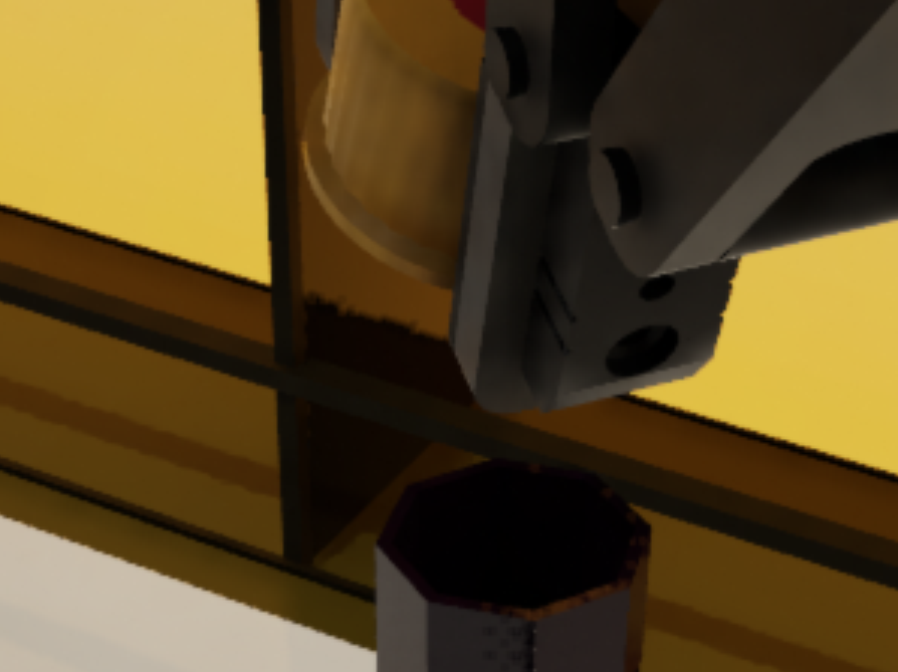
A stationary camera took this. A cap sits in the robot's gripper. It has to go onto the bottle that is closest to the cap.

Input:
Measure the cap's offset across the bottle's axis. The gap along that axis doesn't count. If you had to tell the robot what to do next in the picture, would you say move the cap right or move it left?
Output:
I'd say move it right.

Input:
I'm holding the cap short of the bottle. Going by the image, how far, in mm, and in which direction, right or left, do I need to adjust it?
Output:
3.4 mm, right

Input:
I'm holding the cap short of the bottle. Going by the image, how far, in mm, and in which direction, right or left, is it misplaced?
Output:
3.4 mm, left

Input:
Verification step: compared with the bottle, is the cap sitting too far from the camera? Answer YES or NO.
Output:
YES

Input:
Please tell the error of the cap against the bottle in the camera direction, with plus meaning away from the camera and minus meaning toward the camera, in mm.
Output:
+11.0 mm

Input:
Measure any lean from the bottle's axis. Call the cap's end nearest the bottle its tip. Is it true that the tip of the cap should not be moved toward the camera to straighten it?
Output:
No

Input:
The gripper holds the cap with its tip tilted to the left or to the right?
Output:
The tip is tilted to the left.

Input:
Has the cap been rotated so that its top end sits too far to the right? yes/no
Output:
yes

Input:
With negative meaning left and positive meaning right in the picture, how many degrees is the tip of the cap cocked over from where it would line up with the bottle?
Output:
-9°
